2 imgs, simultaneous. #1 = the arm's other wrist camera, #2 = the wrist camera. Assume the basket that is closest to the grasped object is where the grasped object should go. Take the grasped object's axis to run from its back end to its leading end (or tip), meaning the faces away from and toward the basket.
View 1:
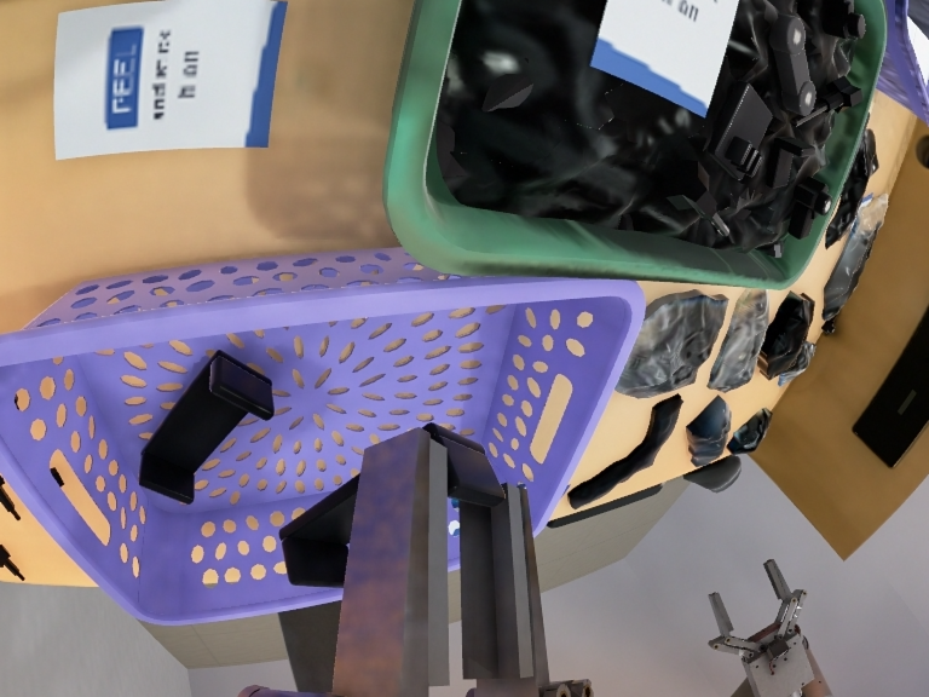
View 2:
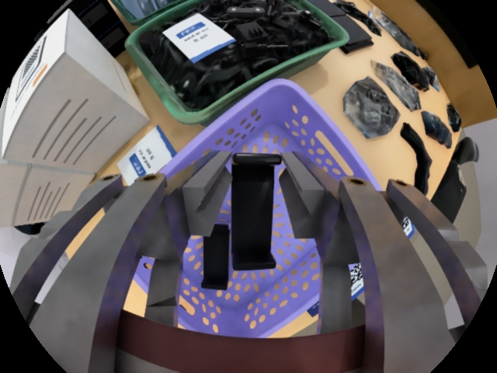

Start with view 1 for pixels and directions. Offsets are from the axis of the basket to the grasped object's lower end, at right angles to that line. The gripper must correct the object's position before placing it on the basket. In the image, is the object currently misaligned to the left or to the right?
To the right
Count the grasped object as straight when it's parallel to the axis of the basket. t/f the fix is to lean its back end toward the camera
true
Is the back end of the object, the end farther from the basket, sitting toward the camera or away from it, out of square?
Away from it
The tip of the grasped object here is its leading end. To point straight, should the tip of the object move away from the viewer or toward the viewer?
away
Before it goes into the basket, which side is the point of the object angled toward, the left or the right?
It's angled toward the right.
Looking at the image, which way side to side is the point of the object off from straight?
Right
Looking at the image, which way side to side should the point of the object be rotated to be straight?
Left
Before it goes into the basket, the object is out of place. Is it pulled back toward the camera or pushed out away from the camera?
Pulled back
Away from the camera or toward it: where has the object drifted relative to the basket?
Toward it
